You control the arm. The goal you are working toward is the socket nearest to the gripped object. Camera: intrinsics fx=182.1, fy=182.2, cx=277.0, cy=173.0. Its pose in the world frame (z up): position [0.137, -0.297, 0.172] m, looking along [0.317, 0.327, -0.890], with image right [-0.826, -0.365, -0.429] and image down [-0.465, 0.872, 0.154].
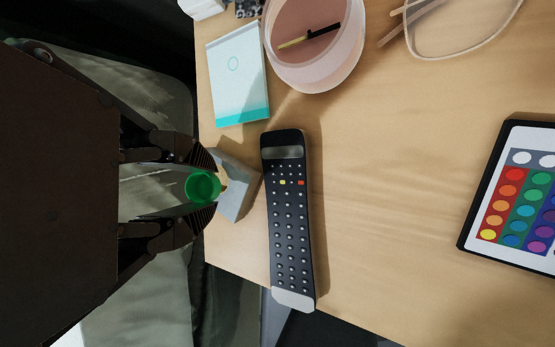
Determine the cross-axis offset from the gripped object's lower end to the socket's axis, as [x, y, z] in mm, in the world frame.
[8.8, -0.3, 0.0]
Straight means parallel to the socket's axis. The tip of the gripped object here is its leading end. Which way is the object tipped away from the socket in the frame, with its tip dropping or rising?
dropping
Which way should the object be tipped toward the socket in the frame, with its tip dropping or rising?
rising
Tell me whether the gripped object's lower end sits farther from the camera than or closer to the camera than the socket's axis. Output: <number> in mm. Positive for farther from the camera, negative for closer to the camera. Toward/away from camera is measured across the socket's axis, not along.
-6.5
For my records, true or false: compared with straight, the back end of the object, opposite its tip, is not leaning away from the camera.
True
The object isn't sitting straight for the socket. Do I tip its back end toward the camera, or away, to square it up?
Away
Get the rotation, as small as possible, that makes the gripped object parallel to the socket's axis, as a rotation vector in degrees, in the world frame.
[-17, 8, 0]
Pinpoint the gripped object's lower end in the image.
(208, 187)
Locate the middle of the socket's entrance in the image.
(216, 179)
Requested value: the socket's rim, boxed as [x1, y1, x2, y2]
[206, 164, 228, 192]
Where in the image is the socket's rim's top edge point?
(212, 165)
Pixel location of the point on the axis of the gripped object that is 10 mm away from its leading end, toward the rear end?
(202, 187)
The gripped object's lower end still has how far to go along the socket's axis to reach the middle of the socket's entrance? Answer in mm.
20.6 mm
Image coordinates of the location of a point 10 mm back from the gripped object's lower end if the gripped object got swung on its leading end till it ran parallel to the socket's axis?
(200, 189)
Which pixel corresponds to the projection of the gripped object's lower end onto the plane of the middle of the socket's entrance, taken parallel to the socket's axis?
(222, 182)
